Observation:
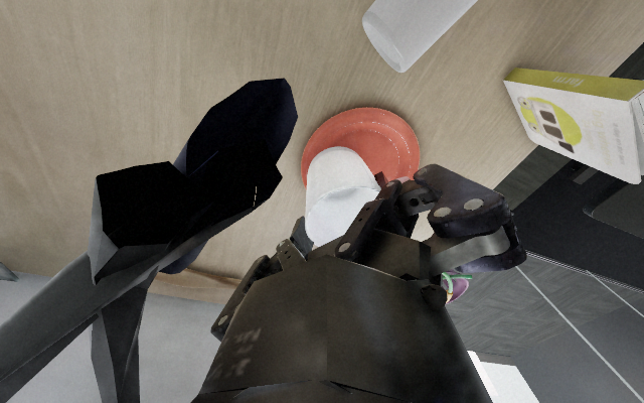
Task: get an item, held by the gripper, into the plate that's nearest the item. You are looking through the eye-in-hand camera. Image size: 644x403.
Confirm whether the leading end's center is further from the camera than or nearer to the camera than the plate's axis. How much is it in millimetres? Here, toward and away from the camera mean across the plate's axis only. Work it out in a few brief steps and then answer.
Leading end at (336, 173), plate at (361, 172)
Gap along the axis ≈ 3.6 mm
Pushed straight in, it lands at (335, 172)
Its miss has a component of 8.4 px nearer to the camera
Scale that way ≈ 0.76 px/mm
Offset = 8.4 / 0.76 = 11.1 mm
So: Nearer, 11.1 mm

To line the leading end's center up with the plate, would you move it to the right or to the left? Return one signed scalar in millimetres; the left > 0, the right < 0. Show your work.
Leading end at (336, 173), plate at (361, 172)
Gap along the axis ≈ 3.6 mm
Pushed straight in, it lands at (335, 172)
Its miss has a component of 24.0 px to the left
Scale that way ≈ 0.88 px/mm
Offset = 24.0 / 0.88 = 27.3 mm
So: -27.3

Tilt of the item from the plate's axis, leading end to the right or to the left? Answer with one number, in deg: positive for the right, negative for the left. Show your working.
Leading end at (336, 173)
50 mm back along its center line: (342, 199)
If it were straight, that would be at (341, 199)
The difference has a component of 1.0 px to the right
At about 1.07 px/mm, that's 1.0 / 1.07 = 0.9 mm
Its rear end leans asin(0.9 / 50) = 1° that way, so its leading end points to the left
So: -1

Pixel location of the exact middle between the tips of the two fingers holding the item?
(343, 202)

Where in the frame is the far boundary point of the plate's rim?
(370, 208)

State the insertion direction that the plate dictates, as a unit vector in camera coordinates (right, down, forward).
[-0.05, -0.58, 0.81]

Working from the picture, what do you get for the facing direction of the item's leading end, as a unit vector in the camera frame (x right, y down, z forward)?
[-0.07, -0.59, 0.80]
